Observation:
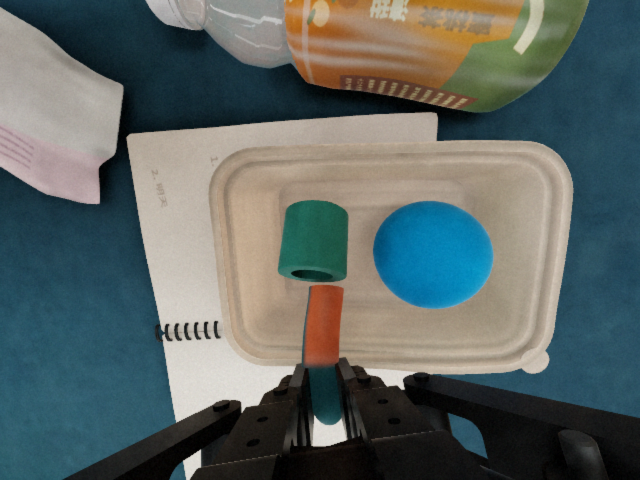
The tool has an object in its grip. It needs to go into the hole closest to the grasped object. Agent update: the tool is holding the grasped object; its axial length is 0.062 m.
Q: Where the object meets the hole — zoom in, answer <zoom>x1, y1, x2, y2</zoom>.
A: <zoom>220, 220, 420, 420</zoom>
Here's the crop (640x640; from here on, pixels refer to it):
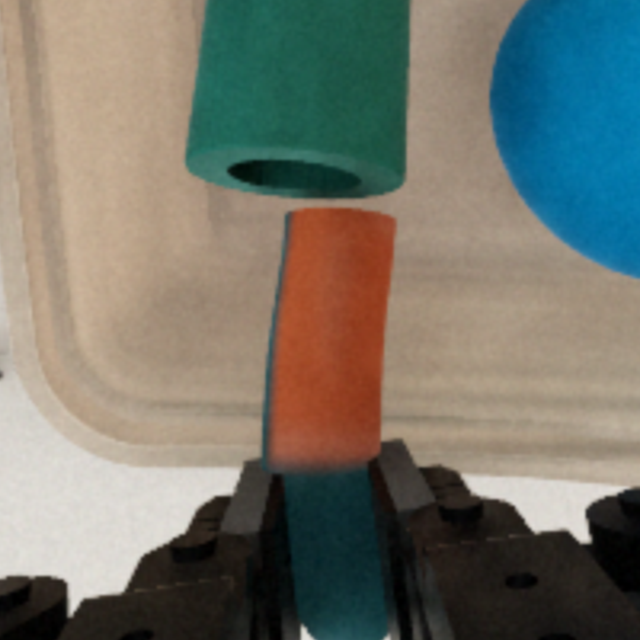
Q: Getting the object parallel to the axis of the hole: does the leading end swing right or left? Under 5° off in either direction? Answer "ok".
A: ok
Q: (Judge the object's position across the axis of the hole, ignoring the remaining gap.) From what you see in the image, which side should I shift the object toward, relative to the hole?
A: The left
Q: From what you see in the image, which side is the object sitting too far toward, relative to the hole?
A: The right
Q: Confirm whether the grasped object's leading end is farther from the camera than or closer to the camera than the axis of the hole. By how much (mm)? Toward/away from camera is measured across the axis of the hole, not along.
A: Unclear from this view: probably between 6.0 mm farther and 16.0 mm farther. A closer look or another angle would help.
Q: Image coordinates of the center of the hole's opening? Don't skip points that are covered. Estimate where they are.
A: (294, 177)
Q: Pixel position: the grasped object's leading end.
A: (341, 216)
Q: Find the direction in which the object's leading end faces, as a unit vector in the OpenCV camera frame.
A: [0.06, -0.94, 0.34]
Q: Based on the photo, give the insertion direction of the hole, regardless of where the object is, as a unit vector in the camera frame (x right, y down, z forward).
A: [0.07, -0.93, 0.36]
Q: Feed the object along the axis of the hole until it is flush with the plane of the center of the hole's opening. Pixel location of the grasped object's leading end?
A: (342, 197)
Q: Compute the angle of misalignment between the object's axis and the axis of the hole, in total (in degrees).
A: 2°
